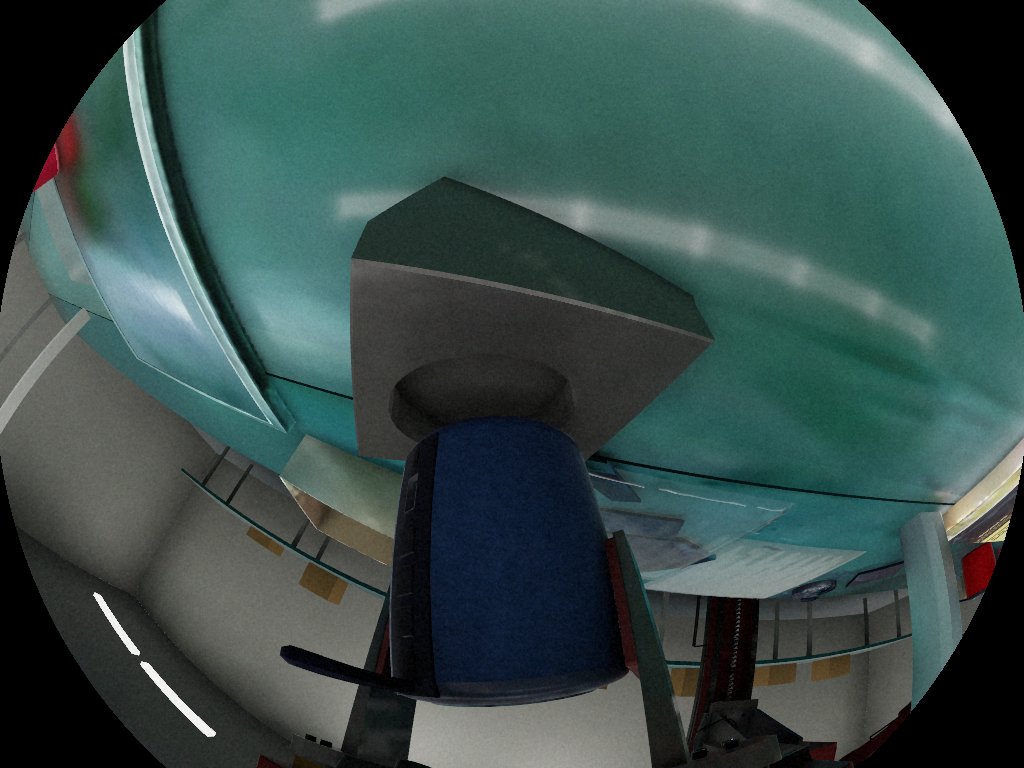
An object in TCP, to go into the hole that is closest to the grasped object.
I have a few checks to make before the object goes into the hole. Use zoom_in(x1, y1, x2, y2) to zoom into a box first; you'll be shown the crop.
zoom_in(220, 168, 820, 768)
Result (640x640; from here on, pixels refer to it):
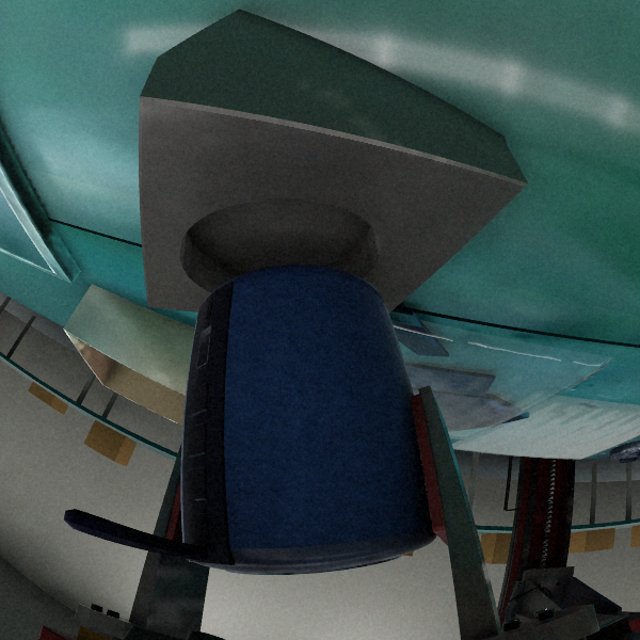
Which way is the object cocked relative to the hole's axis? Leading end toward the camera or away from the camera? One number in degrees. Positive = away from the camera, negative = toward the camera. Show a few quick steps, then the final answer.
If it were straight, the object would be seen about 69° from end-on
It's seen about 57° from end-on
Its back end leans 69 - 57 = 12° toward the camera, so its leading end points away from the camera
Answer: 12
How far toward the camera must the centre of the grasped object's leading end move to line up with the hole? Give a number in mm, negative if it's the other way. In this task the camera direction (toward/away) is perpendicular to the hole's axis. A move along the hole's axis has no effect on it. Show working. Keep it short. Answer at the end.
Leading end at (292, 326), hole at (280, 263)
Gap along the axis ≈ 19.7 mm
Pushed straight in, it lands at (289, 281)
Its miss has a component of 19.0 px away from the camera
Scale that way ≈ 1.23 px/mm
Offset = 19.0 / 1.23 = 15.4 mm
Answer: 15.4
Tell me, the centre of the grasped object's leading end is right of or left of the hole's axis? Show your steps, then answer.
Leading end at (292, 326), hole at (280, 263)
Gap along the axis ≈ 19.7 mm
Pushed straight in, it lands at (289, 281)
Its miss has a component of 8.5 px right
Scale that way ≈ 2.52 px/mm
Offset = 8.5 / 2.52 = 3.4 mm
Answer: Right
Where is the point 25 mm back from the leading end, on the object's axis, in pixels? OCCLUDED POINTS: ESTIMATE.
(297, 384)
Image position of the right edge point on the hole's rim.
(379, 257)
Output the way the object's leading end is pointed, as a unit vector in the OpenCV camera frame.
[-0.09, -0.67, 0.74]
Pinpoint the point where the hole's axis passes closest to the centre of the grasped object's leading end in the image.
(282, 311)
